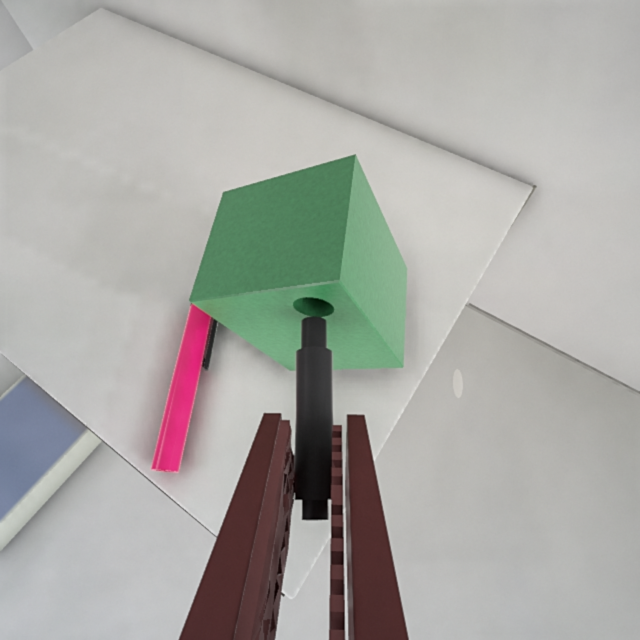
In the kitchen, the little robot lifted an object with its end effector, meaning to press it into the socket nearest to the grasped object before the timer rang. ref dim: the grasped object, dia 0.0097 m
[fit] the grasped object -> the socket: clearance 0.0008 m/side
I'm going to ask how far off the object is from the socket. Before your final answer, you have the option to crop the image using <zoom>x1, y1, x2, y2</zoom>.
<zoom>210, 270, 400, 460</zoom>
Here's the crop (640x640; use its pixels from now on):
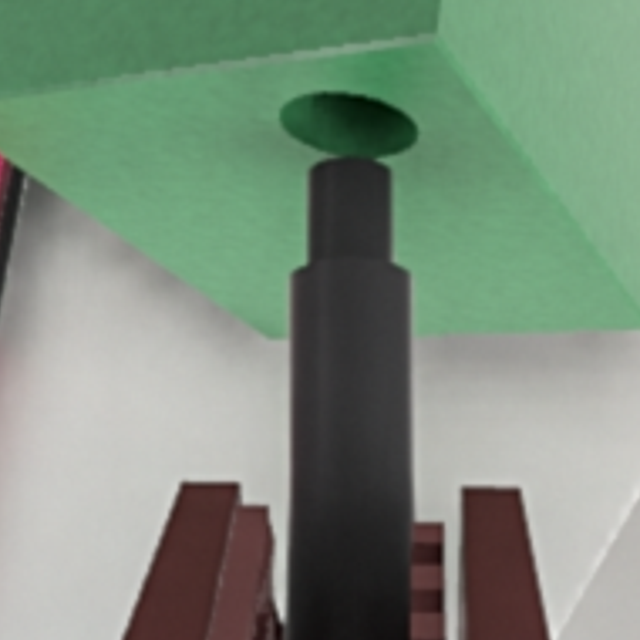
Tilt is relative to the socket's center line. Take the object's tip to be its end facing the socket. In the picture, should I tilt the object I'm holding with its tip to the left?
No
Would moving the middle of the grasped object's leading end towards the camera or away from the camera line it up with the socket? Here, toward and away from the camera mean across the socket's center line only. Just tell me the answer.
towards
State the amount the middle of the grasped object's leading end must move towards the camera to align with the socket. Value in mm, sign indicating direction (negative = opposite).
+2
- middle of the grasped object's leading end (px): [349, 174]
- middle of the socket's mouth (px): [348, 126]
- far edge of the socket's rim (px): [344, 157]
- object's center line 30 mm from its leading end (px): [352, 557]
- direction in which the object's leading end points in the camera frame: [-0.01, -0.91, 0.41]
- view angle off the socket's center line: 63°
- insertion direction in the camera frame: [0.13, -0.89, 0.43]
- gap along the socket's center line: 3 mm
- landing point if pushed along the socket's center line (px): [355, 140]
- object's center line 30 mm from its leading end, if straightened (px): [292, 552]
